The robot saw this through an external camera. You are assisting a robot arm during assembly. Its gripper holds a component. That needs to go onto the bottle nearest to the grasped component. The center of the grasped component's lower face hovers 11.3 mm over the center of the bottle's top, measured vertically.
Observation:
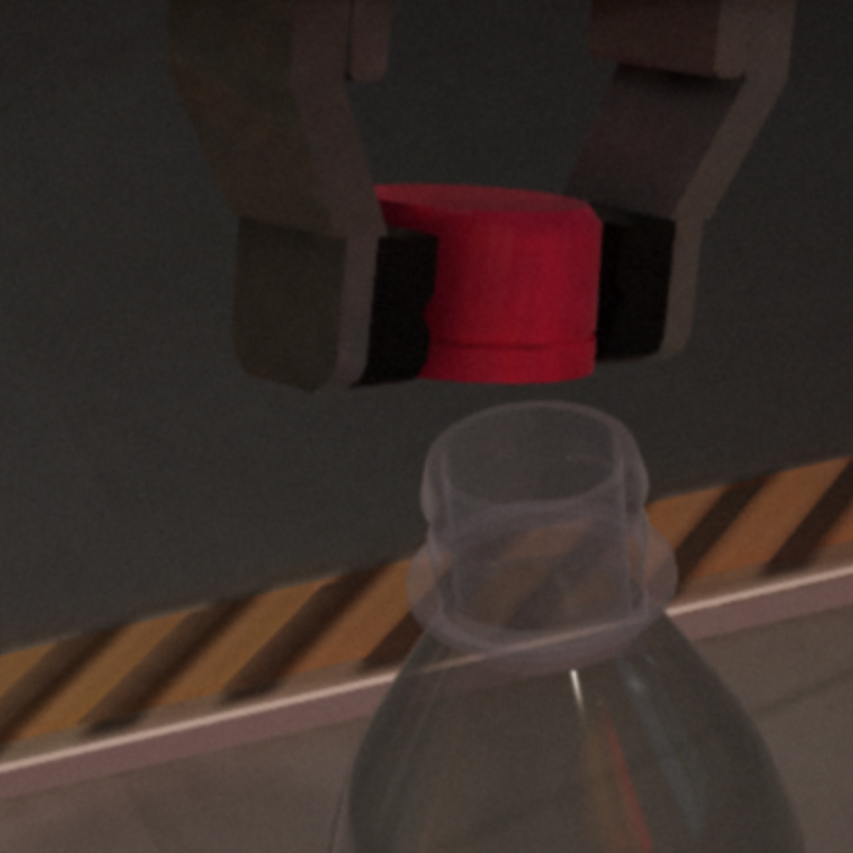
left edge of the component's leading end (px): (331, 352)
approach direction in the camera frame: [0.10, 0.83, 0.55]
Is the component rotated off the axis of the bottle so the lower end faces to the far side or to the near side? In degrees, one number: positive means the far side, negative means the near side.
-21
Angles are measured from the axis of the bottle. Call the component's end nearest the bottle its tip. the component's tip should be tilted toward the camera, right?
no
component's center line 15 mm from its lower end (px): (471, 234)
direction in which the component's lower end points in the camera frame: [-0.06, 0.97, 0.22]
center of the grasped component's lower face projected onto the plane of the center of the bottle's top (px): (470, 441)
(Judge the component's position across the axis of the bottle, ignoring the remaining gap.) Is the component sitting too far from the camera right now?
Yes
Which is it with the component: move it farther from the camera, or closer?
Move it closer to the camera, 4 mm.
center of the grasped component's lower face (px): (462, 360)
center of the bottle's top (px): (531, 455)
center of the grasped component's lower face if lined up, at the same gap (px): (524, 373)
